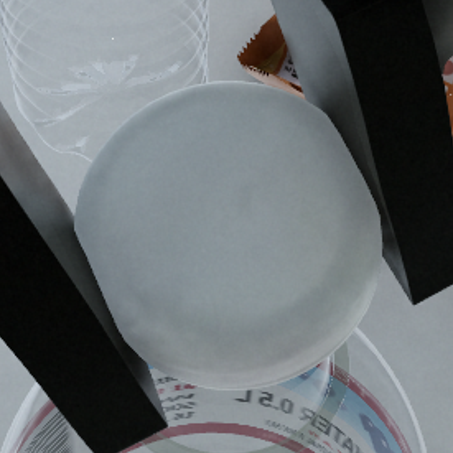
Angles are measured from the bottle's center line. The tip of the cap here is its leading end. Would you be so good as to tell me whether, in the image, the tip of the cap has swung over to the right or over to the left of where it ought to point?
It has swung 7° over to the right.
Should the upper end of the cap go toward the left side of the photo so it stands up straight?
No
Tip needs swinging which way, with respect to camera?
Toward the camera.
